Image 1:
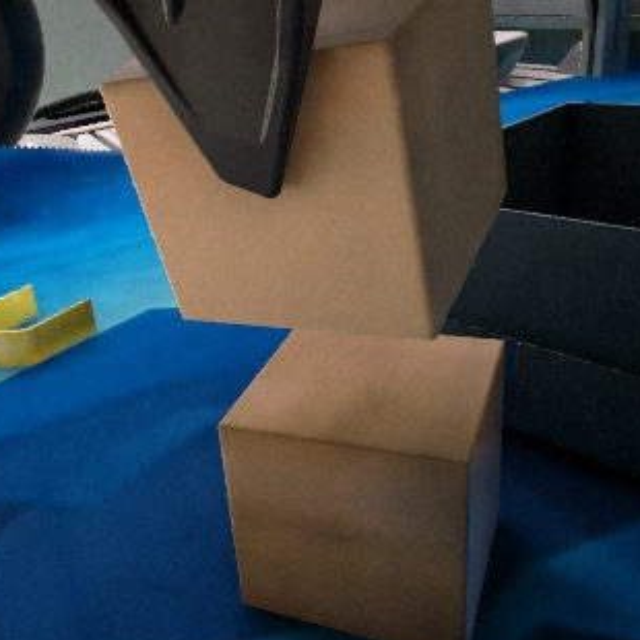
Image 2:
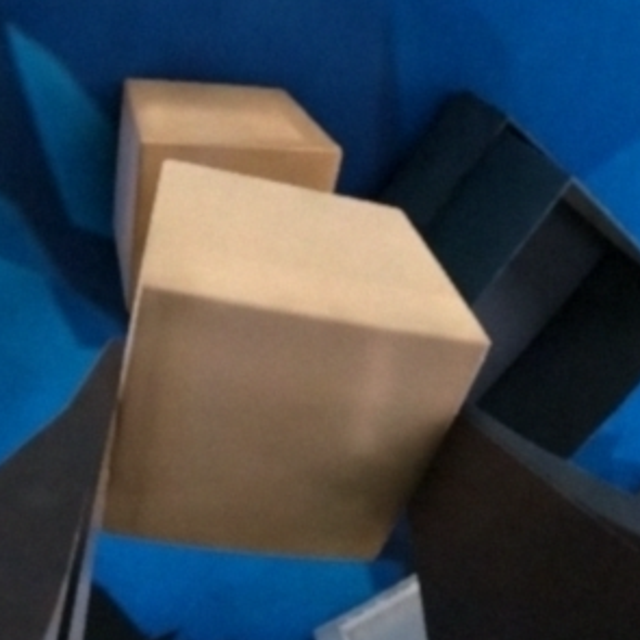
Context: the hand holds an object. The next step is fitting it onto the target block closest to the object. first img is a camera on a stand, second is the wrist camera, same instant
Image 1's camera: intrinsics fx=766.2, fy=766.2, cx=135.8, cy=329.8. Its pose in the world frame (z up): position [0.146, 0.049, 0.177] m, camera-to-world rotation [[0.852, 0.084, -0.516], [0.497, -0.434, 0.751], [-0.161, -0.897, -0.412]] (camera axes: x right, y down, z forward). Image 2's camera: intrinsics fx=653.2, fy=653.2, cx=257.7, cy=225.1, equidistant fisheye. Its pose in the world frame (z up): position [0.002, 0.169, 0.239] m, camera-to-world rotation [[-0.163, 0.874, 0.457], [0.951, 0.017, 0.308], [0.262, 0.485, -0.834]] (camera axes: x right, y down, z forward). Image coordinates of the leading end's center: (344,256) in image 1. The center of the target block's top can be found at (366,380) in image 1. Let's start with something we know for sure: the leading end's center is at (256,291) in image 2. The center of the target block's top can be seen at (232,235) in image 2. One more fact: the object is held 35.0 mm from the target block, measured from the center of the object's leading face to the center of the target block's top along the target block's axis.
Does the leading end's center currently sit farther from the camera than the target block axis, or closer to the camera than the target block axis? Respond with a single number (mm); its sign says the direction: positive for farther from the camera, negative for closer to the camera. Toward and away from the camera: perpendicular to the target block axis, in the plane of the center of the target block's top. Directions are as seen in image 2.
-4.1

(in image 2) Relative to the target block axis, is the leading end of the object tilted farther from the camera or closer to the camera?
farther

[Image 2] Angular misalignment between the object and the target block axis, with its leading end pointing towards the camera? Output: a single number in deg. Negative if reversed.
-9.6

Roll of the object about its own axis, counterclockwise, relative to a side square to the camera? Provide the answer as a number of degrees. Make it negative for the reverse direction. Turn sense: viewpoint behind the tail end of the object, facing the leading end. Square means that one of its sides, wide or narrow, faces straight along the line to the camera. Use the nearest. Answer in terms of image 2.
-21.7

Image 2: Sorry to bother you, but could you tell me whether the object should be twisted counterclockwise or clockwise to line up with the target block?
Counterclockwise

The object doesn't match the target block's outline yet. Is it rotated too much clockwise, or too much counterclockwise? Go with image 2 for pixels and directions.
It's rotated too much clockwise.

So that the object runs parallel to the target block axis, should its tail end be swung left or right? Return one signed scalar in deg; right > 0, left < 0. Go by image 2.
7.9

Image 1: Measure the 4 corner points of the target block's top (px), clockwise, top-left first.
(296,322), (507,338), (470,465), (215,425)

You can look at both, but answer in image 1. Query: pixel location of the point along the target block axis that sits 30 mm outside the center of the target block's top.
(362,273)

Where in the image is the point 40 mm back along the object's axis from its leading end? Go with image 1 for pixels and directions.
(310,99)

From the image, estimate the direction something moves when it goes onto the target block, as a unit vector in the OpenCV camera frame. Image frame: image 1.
[0.16, 0.90, 0.41]

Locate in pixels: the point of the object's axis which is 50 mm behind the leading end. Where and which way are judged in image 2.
(275,421)

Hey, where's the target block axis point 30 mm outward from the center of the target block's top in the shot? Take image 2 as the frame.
(258,291)

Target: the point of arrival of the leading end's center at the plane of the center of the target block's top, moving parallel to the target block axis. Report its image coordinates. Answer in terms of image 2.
(226,225)

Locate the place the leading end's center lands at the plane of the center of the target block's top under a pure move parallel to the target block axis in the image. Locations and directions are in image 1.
(351,383)

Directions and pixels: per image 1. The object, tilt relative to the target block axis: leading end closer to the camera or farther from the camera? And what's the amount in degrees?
farther, 9.9 deg

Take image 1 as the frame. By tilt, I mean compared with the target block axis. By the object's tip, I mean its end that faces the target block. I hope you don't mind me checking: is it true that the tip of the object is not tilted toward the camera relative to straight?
Yes
